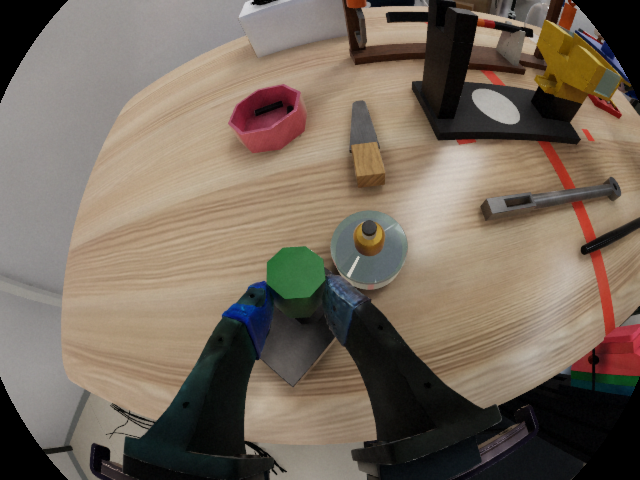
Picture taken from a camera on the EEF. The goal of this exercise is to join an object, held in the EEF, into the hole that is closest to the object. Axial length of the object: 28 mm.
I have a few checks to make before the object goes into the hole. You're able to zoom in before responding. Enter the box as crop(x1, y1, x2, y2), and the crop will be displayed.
crop(230, 250, 330, 350)
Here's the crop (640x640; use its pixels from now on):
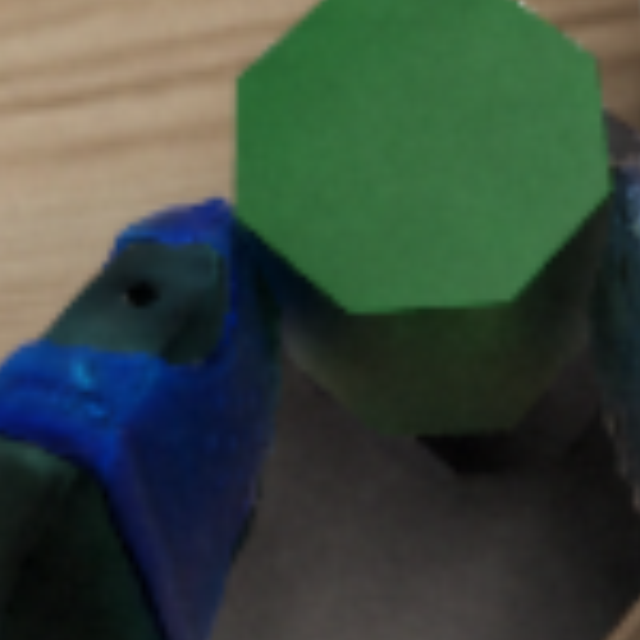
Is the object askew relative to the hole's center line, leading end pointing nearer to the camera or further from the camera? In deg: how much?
Further, 6.7°
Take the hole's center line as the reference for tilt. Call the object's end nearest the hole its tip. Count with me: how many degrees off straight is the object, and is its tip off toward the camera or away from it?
6.7 degrees, away from the camera.
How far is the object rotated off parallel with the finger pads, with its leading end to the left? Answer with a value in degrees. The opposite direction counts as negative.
-0.3
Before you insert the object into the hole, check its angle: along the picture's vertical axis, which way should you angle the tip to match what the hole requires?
Up
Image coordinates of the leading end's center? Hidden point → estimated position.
[436, 292]
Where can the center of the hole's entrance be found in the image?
[467, 307]
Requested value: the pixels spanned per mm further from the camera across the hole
11.2
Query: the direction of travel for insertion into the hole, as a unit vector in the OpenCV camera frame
[0.19, 0.33, 0.92]
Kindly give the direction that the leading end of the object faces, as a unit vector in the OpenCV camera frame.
[-0.04, 0.57, 0.82]
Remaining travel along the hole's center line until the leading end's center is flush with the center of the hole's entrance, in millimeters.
9.4 mm
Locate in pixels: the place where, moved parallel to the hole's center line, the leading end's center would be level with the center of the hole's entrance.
[466, 304]
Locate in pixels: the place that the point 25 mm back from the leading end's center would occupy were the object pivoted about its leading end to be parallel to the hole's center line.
[330, 247]
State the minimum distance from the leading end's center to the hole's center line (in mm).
0.2 mm
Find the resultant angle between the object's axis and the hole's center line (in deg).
19.7°
